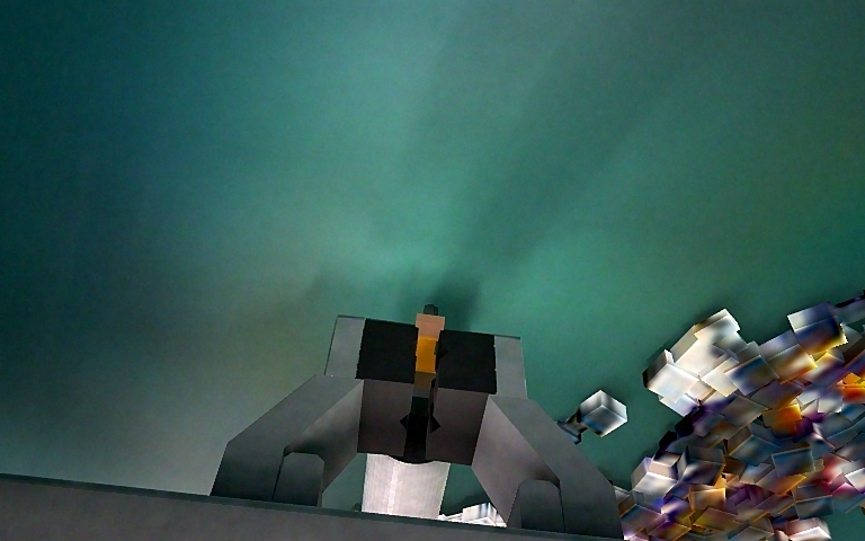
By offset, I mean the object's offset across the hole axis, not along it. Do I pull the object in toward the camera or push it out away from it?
Pull it in toward the camera, 4.1 mm.
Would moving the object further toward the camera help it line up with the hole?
Yes
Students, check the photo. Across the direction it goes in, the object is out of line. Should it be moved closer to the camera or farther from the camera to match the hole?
Closer
